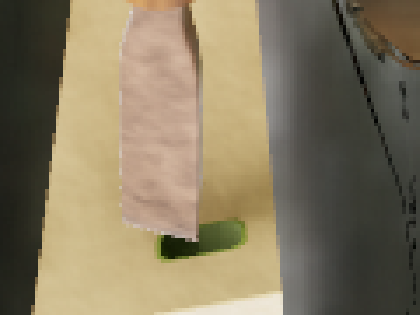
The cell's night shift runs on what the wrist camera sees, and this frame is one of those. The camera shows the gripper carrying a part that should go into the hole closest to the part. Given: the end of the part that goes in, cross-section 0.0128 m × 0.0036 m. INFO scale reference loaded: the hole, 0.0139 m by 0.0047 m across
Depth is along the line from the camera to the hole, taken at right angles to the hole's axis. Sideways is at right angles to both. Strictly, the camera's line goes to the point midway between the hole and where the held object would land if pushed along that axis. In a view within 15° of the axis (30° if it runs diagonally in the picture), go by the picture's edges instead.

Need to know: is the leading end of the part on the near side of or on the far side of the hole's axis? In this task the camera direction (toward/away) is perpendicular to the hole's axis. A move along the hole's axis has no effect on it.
Far side
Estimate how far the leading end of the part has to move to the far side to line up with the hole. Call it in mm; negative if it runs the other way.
-3.0
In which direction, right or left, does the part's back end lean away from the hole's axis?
Right
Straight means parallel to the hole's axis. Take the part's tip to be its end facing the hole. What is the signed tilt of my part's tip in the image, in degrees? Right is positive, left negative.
-14.0°
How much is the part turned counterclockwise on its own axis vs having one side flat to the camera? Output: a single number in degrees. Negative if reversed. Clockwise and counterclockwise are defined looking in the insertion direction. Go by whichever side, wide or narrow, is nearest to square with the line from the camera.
-13.6
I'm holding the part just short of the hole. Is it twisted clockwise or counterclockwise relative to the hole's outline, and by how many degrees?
Clockwise, 16.7 degrees.
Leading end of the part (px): (160, 231)
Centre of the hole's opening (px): (201, 239)
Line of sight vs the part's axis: 26.5°
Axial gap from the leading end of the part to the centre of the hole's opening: 4.2 mm
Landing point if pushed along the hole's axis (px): (167, 242)
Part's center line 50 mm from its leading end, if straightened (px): (66, 67)
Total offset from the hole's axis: 5.8 mm
